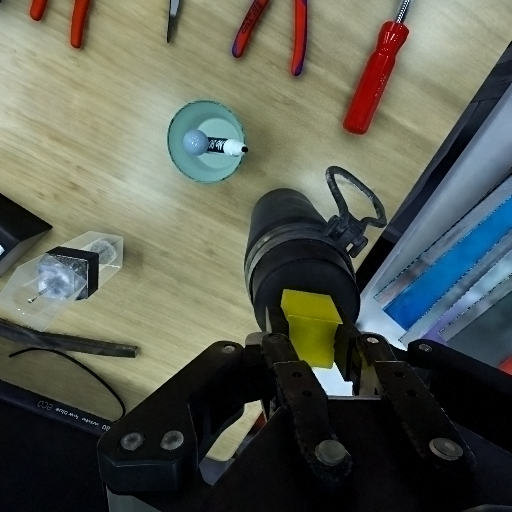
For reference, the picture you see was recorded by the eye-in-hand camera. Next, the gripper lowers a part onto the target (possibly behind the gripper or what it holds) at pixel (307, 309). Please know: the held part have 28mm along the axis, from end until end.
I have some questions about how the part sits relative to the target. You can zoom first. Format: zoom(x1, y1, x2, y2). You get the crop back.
zoom(170, 250, 410, 490)
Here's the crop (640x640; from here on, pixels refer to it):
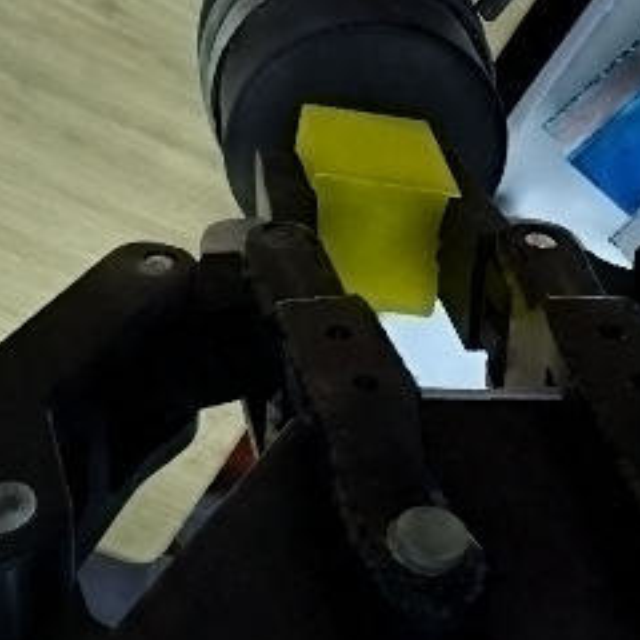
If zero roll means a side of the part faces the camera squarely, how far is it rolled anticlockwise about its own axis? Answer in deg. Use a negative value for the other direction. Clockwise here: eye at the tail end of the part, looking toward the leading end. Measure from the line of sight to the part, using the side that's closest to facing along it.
-22
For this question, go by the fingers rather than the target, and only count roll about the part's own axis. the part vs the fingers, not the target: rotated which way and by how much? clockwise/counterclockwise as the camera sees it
clockwise, 6°
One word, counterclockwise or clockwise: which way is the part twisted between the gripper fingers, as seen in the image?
clockwise
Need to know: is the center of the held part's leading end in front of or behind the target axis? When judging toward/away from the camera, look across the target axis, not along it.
In front
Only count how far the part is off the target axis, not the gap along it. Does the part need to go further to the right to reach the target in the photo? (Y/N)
Y
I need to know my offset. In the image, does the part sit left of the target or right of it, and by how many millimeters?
Left of it, 3.2 mm
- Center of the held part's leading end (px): [354, 167]
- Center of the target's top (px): [367, 157]
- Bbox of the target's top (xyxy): [228, 27, 506, 274]
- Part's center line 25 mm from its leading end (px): [371, 237]
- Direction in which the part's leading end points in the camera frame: [0.02, -0.34, 0.94]
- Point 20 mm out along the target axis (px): [381, 207]
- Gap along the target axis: 9.9 mm
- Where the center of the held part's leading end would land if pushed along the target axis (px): [348, 144]
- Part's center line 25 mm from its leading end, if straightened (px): [371, 236]
